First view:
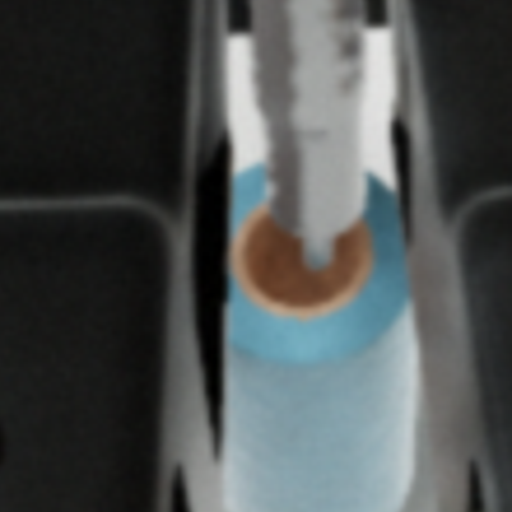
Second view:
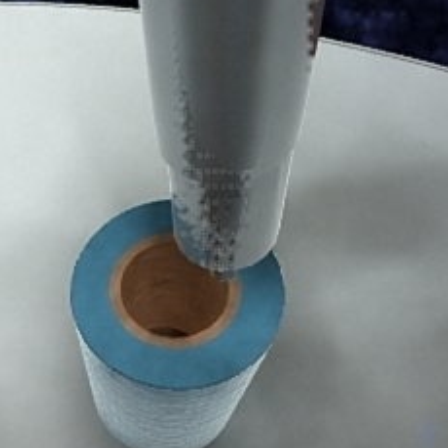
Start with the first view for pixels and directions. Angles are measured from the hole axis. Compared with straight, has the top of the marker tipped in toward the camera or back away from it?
It has tipped 5.6 degrees back away from the camera.

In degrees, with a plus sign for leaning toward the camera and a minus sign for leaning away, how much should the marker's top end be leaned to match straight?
+5.6°

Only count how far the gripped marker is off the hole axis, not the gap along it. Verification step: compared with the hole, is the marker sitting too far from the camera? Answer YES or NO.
NO

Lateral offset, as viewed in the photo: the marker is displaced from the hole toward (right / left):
Right

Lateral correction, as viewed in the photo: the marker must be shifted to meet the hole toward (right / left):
Left

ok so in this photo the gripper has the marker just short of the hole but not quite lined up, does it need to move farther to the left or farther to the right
farther to the left
